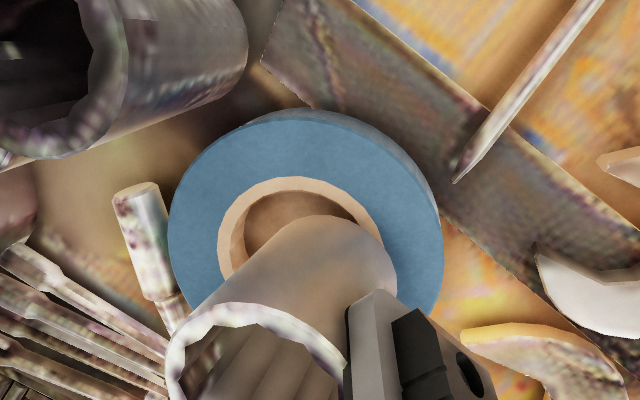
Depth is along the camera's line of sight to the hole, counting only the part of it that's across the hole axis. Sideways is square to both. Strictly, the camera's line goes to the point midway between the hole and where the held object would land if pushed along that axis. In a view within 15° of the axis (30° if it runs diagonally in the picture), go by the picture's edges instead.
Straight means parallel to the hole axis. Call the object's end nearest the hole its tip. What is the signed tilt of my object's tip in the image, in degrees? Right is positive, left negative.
6°
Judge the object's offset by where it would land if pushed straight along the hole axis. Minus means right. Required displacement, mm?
8 mm
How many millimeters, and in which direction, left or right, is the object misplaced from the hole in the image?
8 mm, right
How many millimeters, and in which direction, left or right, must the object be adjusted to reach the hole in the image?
8 mm, left
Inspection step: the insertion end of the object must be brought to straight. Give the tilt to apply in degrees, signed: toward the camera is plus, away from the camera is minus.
-3°
